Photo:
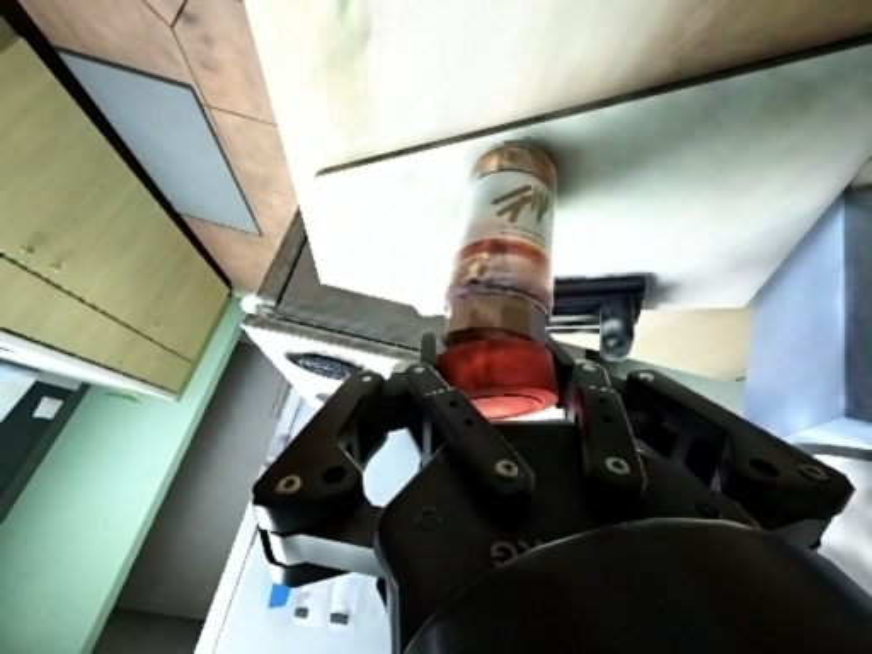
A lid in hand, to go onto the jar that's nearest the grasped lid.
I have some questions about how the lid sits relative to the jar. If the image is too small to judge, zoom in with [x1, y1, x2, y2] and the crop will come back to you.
[390, 280, 570, 460]
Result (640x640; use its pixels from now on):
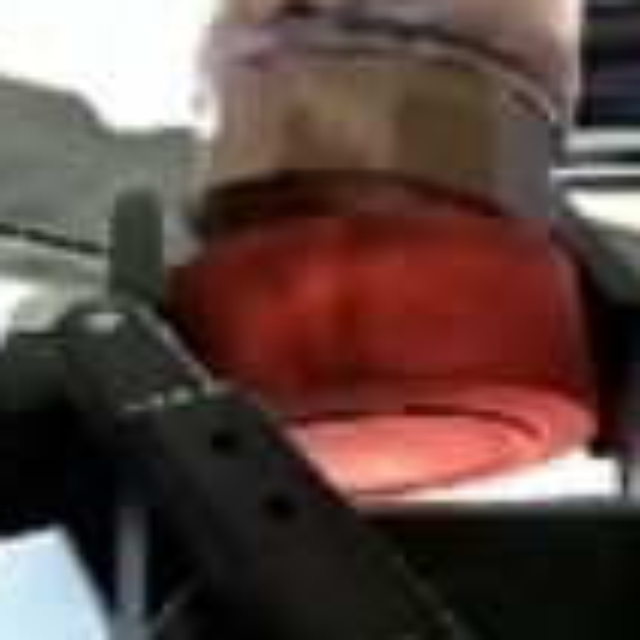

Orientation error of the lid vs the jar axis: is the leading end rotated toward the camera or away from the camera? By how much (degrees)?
2.2° away

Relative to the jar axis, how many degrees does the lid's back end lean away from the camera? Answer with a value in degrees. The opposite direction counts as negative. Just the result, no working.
-2.2

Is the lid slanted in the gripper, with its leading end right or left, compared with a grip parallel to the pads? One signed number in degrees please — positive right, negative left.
-0.7

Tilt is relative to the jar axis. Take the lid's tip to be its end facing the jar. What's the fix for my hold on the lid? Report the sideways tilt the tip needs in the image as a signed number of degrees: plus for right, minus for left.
12.3°

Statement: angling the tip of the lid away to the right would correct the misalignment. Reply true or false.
true

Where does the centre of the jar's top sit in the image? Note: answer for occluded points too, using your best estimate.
[361, 251]

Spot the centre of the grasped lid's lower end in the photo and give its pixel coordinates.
[355, 303]

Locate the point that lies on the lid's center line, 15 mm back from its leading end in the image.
[368, 414]

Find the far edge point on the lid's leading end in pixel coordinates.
[349, 371]

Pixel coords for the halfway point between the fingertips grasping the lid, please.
[325, 241]

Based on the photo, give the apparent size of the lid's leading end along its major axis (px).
430

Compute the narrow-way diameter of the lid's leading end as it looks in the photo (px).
160

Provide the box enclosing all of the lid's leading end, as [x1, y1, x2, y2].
[146, 208, 573, 372]

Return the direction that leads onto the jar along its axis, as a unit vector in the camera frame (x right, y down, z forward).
[0.18, -0.89, 0.42]

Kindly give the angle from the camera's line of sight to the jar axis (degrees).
67.4

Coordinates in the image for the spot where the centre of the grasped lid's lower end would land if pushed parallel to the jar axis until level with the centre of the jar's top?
[360, 255]
